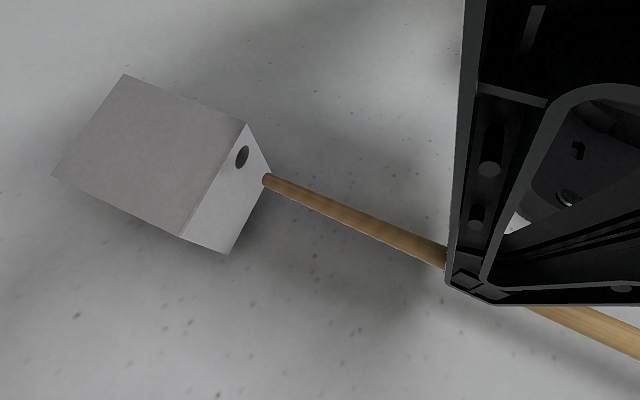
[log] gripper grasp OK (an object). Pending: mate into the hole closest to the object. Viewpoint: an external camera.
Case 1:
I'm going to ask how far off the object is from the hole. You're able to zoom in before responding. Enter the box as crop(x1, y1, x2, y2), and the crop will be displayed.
crop(210, 100, 350, 240)
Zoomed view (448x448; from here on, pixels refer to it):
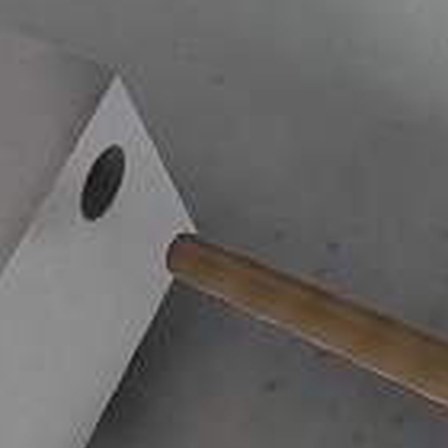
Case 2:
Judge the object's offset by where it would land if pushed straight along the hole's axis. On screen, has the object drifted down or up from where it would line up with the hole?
Down
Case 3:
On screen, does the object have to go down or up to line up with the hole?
Up
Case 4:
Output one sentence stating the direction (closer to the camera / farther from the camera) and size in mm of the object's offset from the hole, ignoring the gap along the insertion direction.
The object is 4.6 mm farther from the camera.
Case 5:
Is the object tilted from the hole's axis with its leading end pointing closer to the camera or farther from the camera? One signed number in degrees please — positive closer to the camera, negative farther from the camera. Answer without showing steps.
0
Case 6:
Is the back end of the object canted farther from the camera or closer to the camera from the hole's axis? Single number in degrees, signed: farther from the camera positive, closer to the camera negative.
0
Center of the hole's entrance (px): (103, 183)
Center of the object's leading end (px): (172, 249)
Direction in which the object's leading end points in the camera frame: [-0.90, -0.40, 0.16]
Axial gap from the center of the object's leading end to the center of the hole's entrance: 6.4 mm
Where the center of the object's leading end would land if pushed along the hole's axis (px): (110, 223)
